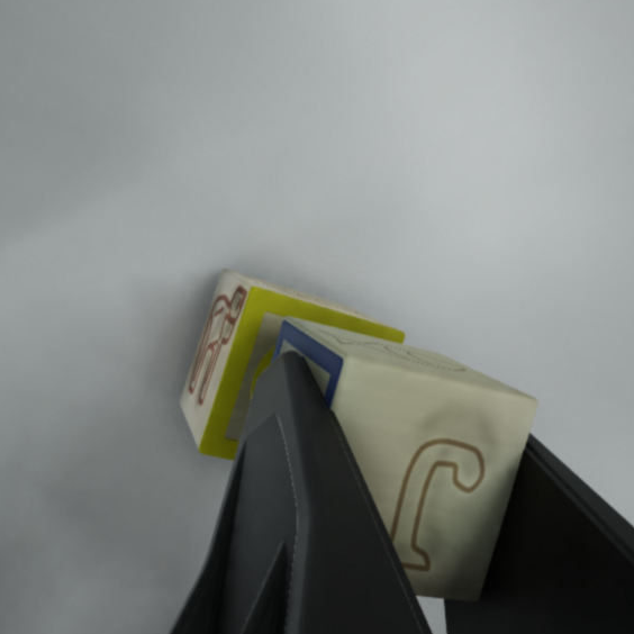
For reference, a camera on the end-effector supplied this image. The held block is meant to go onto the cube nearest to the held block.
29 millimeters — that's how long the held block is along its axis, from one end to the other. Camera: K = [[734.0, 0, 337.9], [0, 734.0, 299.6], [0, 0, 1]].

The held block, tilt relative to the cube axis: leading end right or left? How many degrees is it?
1° left
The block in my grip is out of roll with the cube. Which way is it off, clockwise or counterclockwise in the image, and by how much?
Counterclockwise, by 2°.
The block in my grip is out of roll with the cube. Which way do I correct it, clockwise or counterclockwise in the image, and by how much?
Clockwise, by 2°.
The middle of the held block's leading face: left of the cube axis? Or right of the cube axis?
Right
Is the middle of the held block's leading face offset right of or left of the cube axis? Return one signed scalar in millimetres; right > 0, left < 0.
4
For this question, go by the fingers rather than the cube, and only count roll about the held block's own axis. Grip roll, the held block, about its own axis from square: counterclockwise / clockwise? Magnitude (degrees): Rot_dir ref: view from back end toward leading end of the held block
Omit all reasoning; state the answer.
0°
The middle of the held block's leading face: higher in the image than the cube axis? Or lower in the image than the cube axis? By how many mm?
3 mm lower
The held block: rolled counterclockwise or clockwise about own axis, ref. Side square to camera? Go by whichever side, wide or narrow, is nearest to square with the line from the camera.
Counterclockwise
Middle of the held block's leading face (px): (340, 418)
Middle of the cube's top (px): (306, 391)
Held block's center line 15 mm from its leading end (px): (375, 449)
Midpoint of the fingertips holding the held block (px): (368, 382)
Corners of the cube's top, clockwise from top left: (251, 284), (407, 332), (355, 487), (197, 453)
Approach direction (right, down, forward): [-0.32, -0.15, 0.94]
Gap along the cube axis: 7 mm
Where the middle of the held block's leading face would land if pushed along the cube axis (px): (328, 407)
